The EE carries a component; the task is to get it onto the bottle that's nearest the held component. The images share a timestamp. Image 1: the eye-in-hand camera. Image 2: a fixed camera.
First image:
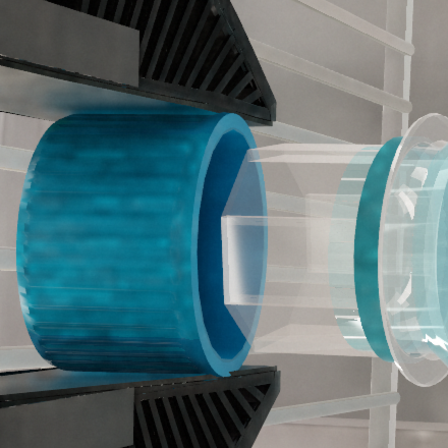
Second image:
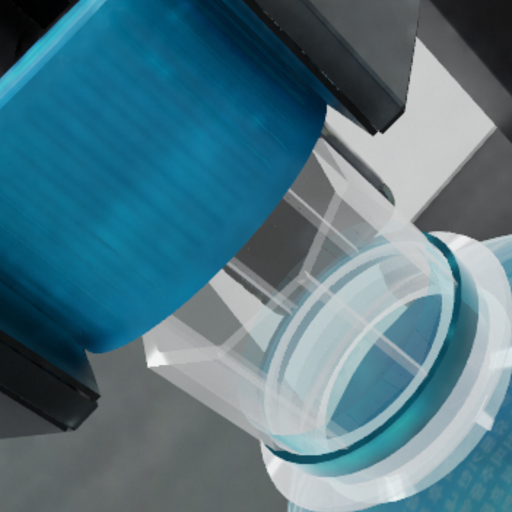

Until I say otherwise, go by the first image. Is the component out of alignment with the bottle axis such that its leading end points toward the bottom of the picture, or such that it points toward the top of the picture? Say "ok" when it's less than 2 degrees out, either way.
ok
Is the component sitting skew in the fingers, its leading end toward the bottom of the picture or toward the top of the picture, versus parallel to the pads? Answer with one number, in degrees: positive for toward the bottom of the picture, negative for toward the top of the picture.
0
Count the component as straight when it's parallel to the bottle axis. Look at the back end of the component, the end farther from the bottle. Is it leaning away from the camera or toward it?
Toward it
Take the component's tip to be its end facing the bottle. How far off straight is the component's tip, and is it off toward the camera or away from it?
11°, away from the camera
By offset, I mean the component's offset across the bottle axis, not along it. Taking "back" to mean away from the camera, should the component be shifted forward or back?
back
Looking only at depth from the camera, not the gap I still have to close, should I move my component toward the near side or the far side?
Toward the far side.
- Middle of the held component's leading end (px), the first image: (233, 245)
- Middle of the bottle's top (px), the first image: (269, 245)
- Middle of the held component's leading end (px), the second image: (205, 215)
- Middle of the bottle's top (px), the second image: (237, 247)
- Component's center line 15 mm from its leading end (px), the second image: (76, 103)
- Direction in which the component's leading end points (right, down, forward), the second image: [0.63, 0.65, 0.42]
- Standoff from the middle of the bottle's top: 2.8 mm
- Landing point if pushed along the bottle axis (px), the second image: (227, 233)
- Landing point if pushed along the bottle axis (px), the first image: (256, 245)
